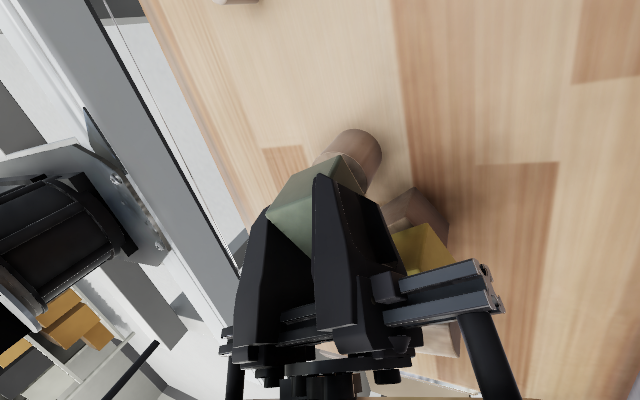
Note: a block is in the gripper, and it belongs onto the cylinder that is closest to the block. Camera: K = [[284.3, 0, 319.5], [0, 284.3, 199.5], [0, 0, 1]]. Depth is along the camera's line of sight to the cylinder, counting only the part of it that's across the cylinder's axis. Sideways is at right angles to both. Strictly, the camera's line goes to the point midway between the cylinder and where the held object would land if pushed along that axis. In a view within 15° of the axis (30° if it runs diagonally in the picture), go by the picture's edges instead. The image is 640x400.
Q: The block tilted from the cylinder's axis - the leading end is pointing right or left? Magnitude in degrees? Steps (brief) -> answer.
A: Leading end at (330, 190)
20 mm back along its center line: (318, 220)
If it were straight, that would be at (311, 217)
The difference has a component of 7.2 px right
At about 2.6 px/mm, that's 7.2 / 2.6 = 2.8 mm
Its back end leans asin(2.8 / 20) = 8° that way, so its leading end points left
So: 8° left
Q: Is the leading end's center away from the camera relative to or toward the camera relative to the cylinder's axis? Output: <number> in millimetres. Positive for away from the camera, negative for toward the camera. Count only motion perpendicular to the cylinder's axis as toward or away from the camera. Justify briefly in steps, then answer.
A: Leading end at (330, 190), cylinder at (337, 180)
Gap along the axis ≈ 9.2 mm
Pushed straight on, it lands at (337, 180)
Its miss has a component of 0.5 px toward the camera
Scale that way ≈ 1.74 px/mm
Offset = 0.5 / 1.74 = 0.3 mm
So: -0.3
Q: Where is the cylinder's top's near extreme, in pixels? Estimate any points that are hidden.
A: (353, 158)
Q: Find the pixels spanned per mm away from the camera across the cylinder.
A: 1.7
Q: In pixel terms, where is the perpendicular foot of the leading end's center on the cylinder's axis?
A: (330, 190)
